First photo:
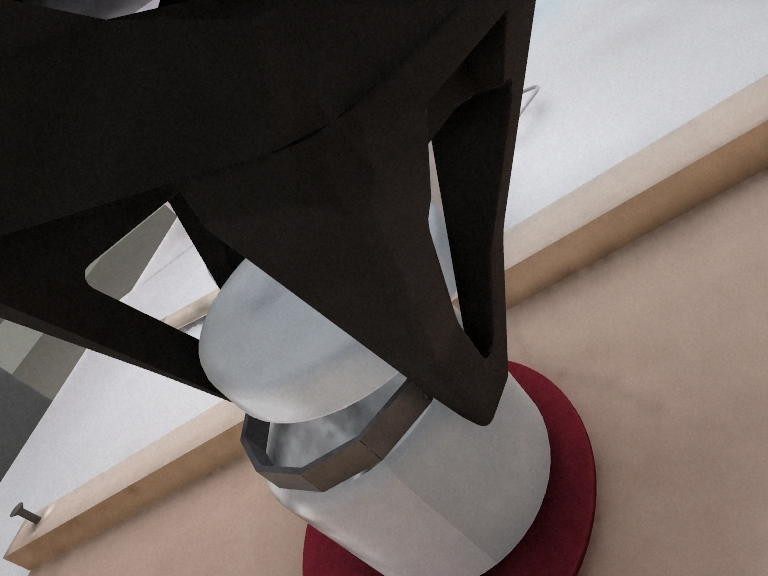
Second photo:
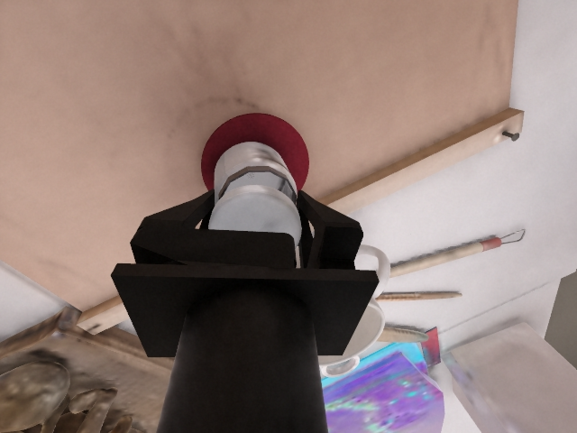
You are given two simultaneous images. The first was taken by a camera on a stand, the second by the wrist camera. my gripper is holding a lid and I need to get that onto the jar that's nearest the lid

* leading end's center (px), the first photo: (336, 304)
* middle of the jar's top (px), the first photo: (331, 362)
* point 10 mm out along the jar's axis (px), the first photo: (302, 335)
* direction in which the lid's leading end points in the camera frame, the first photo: [0.48, 0.67, 0.57]
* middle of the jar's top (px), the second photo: (258, 206)
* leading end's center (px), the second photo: (256, 225)
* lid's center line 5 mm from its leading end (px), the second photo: (255, 229)
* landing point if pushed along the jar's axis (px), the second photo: (254, 219)
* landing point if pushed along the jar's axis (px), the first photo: (356, 325)
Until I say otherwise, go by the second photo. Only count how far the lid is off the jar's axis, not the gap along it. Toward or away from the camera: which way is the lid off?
Away from the camera
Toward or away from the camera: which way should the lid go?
Toward the camera
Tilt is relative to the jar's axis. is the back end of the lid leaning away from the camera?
no
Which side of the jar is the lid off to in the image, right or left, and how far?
Left, 4.7 mm
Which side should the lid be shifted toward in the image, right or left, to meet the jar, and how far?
Right, 4.7 mm
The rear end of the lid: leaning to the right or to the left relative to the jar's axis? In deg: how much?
8 deg left
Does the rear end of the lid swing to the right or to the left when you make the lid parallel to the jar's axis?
right
